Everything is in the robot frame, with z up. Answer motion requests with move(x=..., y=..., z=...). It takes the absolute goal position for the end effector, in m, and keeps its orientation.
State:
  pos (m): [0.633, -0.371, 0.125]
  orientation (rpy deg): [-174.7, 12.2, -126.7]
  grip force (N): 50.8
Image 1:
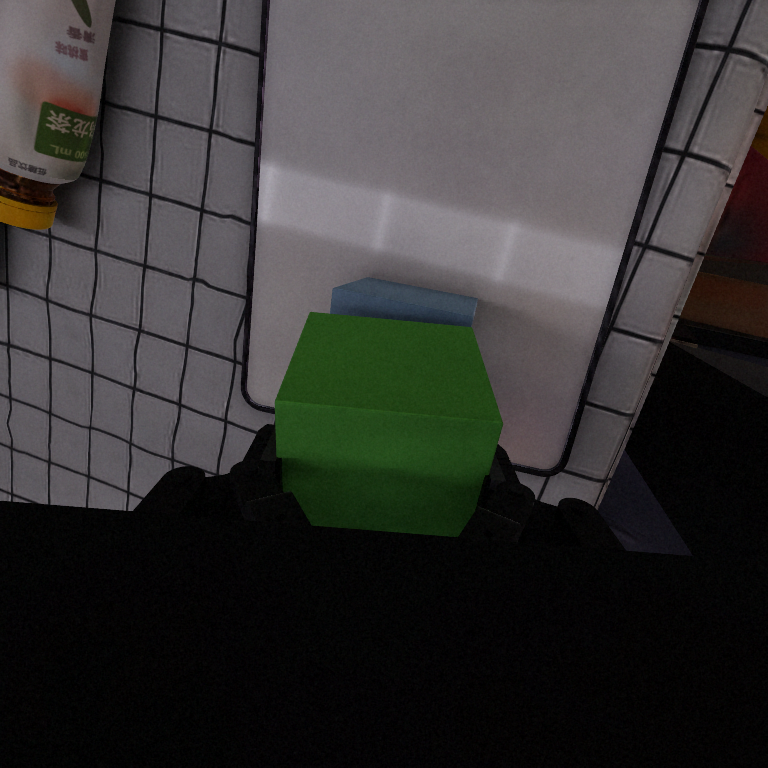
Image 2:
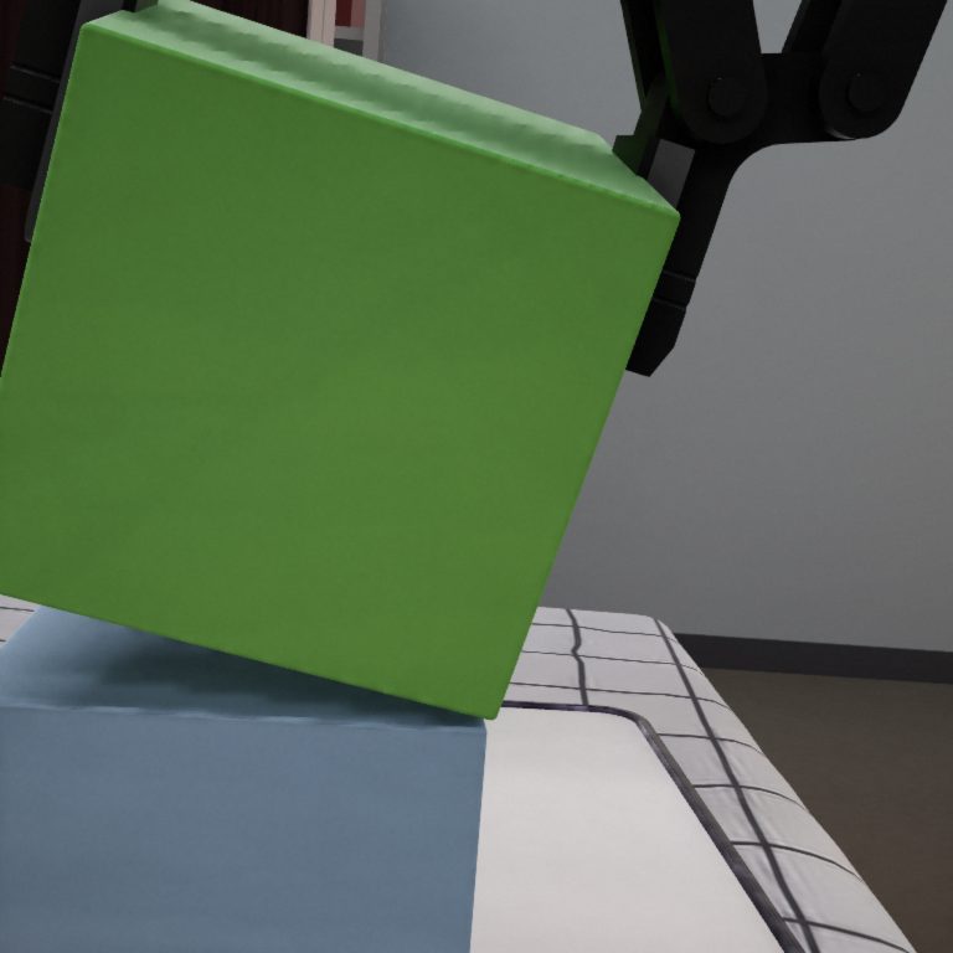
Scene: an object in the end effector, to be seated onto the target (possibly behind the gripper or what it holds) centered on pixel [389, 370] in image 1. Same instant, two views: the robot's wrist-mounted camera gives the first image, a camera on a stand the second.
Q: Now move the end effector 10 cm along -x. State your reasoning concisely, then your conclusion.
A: Now at [0.633, -0.371, 0.125]
Move by [-0.100, 0.000, 0.000]
x: 0.633 - 0.100 = 0.533
y: -0.371 + 0.000 = -0.371
z: 0.125 + 0.000 = 0.125
Answer: move(x=0.533, y=-0.371, z=0.125)
